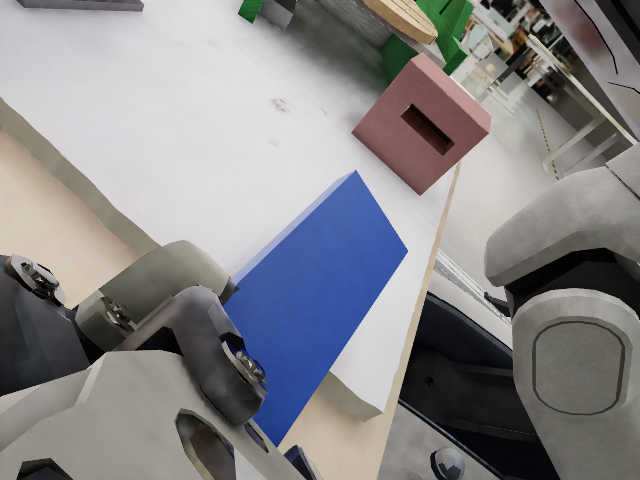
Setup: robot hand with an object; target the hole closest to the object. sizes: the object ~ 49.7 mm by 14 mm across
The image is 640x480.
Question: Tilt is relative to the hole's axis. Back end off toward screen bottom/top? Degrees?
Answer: Toward screen bottom, 9°
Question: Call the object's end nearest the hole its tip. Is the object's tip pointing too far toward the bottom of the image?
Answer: No
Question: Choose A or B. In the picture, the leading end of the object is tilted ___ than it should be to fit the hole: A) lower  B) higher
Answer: B
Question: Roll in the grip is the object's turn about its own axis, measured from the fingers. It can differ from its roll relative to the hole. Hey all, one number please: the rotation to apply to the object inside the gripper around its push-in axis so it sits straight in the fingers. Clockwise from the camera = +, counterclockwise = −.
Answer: -9°
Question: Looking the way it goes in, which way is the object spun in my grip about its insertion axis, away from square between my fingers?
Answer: Clockwise
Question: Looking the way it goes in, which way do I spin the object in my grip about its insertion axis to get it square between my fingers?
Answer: Counterclockwise
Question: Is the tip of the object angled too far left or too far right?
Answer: Too far right
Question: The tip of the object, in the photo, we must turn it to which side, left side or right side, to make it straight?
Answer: left
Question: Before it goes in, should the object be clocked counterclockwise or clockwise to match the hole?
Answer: counterclockwise
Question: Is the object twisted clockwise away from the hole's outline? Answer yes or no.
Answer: Yes
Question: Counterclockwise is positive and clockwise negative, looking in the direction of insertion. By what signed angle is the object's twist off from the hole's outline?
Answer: -17°
